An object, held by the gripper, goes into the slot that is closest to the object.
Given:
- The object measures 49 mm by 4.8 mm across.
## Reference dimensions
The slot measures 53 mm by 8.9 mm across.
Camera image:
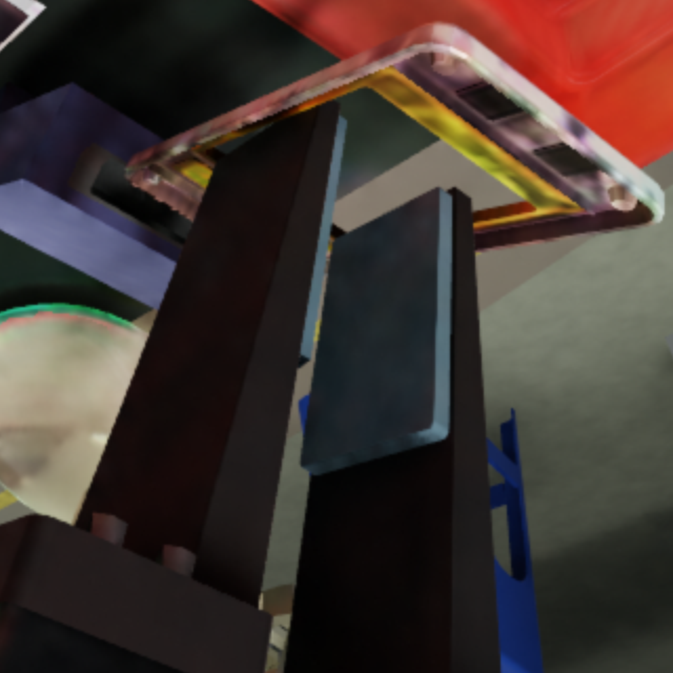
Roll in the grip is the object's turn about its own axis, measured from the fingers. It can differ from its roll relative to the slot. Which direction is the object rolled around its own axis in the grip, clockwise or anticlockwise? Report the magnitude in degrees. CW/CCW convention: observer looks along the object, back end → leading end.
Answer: 0°
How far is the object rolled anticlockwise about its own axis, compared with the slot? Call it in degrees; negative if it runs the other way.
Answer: -3
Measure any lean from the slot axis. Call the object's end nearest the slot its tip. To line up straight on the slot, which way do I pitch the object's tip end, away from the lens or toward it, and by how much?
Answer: Toward the lens, 5°
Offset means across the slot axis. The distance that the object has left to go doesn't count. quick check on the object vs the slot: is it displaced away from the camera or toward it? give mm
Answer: toward the camera, 5 mm
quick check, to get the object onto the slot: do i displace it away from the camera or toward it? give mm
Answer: away from the camera, 5 mm
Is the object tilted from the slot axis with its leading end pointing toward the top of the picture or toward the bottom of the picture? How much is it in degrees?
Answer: 3° down
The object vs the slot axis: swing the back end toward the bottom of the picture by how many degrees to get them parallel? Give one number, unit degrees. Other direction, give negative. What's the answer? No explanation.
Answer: +3
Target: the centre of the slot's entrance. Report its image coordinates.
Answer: (188, 225)
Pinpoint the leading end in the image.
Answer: (211, 220)
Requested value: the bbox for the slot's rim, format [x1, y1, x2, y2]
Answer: [89, 155, 273, 290]
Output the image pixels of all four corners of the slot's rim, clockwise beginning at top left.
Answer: (106, 155), (273, 254), (263, 290), (89, 192)
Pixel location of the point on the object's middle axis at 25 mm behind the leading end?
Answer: (276, 202)
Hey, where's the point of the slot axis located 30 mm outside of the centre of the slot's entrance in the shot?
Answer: (268, 213)
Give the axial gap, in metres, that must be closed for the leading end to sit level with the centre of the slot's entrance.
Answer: 0.017 m
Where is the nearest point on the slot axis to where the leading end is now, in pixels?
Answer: (231, 219)
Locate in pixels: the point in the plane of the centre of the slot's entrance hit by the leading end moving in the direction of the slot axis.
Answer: (168, 226)
